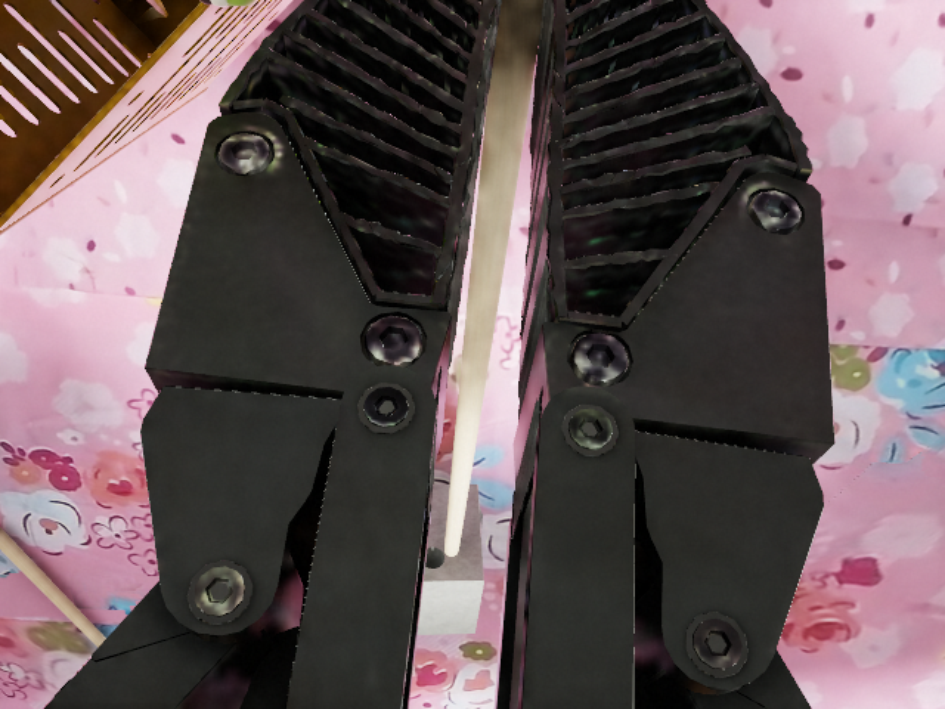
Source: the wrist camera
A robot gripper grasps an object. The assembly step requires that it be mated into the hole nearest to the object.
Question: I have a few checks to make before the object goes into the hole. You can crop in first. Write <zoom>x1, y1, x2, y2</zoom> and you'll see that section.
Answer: <zoom>360, 470, 510, 620</zoom>
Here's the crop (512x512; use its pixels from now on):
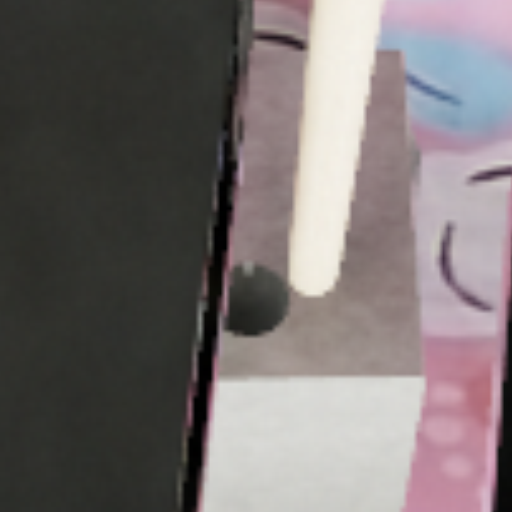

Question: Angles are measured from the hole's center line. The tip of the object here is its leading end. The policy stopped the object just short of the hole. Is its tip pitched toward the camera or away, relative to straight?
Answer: Its tip is pitched away from the camera.

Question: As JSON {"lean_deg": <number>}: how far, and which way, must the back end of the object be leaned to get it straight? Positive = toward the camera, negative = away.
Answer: {"lean_deg": -4}

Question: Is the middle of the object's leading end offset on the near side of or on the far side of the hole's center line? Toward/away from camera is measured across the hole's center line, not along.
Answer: Far side

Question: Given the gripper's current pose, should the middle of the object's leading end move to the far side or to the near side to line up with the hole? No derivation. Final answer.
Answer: Near side

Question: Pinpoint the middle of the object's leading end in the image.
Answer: (312, 277)

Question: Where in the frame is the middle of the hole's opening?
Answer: (249, 299)

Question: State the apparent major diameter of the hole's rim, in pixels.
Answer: 81 px

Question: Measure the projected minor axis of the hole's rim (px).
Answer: 73 px

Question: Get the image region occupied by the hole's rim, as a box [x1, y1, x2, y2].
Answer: [208, 263, 289, 336]

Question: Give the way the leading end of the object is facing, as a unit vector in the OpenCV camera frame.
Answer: [-0.07, 0.58, 0.81]

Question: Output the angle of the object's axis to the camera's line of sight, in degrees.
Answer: 23°

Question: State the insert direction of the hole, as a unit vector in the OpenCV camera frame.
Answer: [-0.07, 0.63, 0.77]

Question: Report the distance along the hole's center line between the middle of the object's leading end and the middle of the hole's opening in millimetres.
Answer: 1.6 mm

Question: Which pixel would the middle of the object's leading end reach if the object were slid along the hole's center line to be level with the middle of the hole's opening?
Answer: (311, 285)
